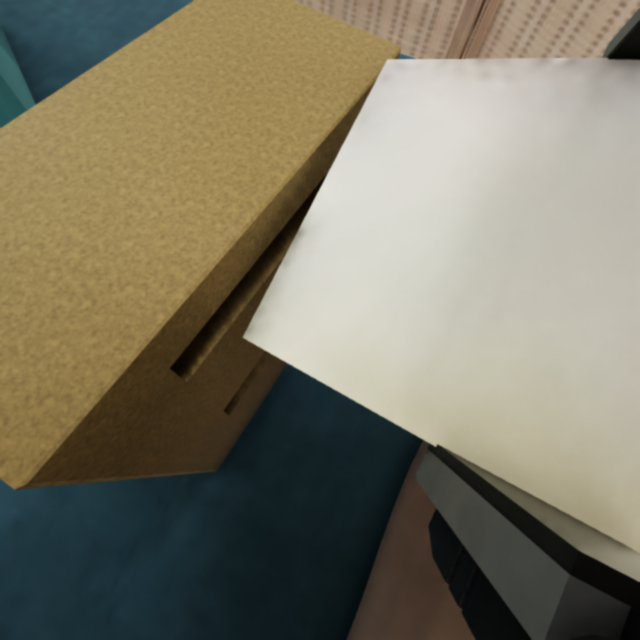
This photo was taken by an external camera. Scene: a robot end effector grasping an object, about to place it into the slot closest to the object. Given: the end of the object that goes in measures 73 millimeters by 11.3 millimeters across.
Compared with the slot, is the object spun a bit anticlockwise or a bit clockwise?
anticlockwise
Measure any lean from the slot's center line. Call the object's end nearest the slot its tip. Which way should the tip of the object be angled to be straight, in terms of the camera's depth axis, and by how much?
Toward the camera, 17°
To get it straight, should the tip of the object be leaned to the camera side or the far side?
Lean it 17° to the camera side.
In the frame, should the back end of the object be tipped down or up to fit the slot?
down
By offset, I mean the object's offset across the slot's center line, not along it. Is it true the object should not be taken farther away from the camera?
No
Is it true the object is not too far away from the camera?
Yes
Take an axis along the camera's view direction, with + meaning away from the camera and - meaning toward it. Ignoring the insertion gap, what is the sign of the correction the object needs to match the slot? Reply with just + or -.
+
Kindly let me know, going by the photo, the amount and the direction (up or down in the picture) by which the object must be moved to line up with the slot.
Down, 16.0 mm
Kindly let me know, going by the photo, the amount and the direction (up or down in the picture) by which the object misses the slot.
Up, 16.0 mm
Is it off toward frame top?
Yes
